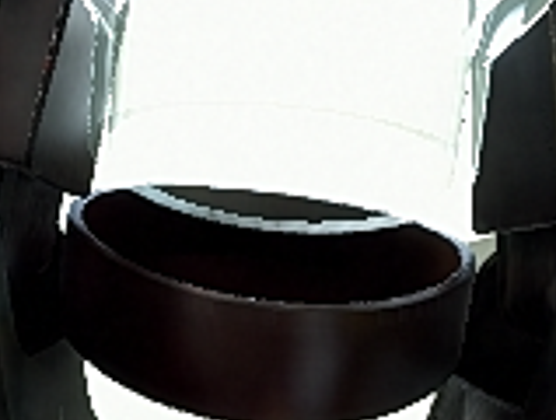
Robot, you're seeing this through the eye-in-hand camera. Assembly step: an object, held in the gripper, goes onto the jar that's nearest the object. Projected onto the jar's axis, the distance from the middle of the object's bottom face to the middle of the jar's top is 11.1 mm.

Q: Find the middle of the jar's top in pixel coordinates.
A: (282, 150)
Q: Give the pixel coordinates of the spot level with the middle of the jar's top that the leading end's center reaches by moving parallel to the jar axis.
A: (282, 141)
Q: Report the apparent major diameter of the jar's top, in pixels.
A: 390 px
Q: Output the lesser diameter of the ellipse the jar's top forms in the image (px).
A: 126 px
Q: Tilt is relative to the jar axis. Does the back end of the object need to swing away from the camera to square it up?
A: Yes
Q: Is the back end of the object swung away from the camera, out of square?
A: No
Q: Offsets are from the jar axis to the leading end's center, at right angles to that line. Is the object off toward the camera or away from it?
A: away
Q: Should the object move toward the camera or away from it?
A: toward
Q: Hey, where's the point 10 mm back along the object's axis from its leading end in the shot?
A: (260, 311)
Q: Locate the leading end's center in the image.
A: (272, 232)
